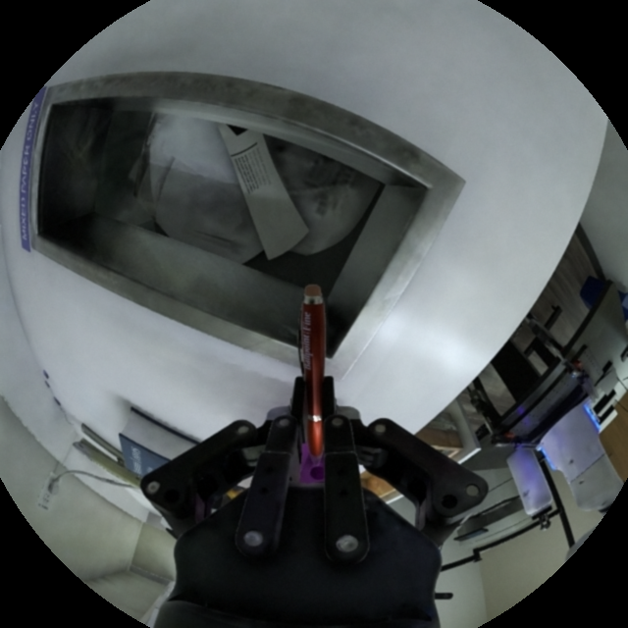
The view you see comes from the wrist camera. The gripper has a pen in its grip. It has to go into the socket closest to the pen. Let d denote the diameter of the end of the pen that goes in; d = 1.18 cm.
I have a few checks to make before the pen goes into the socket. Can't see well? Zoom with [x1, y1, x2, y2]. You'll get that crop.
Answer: [270, 400, 370, 500]
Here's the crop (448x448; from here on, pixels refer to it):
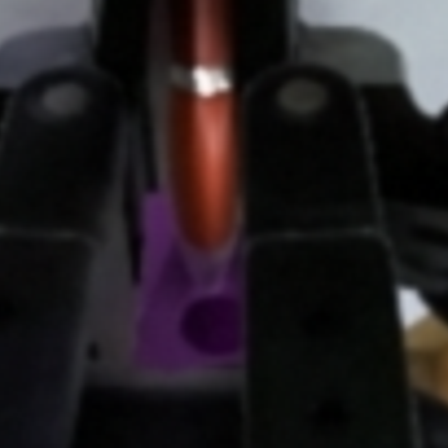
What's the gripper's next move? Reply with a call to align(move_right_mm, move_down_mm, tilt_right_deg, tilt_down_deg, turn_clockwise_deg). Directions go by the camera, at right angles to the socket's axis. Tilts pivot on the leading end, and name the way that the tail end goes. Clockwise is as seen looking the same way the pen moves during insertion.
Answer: align(1.8, 6.3, 1, 28, 0)
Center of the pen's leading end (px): (208, 281)
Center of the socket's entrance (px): (218, 317)
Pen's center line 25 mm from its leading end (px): (207, 190)
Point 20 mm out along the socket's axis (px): (221, 304)
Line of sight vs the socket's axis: 6.4°
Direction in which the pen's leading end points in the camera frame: [0.01, 0.95, 0.32]
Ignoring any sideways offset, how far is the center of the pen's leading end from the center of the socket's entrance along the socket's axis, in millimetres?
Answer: Unclear from nearly end-on: probably 0 to 20 mm. A look from the side would settle it.
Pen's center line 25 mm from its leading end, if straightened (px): (210, 259)
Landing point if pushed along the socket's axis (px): (207, 283)
